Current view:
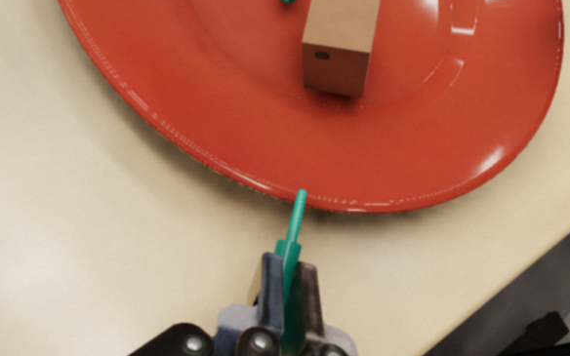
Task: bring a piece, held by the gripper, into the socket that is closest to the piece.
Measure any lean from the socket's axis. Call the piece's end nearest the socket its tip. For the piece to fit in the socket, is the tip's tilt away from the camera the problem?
No
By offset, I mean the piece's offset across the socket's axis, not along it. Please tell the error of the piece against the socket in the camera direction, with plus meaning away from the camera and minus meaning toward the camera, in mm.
-5.9 mm
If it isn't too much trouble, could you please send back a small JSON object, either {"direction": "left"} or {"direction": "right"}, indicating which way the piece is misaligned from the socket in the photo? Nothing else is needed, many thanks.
{"direction": "right"}
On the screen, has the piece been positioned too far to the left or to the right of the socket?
It has been positioned too far to the right.
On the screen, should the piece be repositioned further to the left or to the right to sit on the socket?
It should be repositioned further to the left.
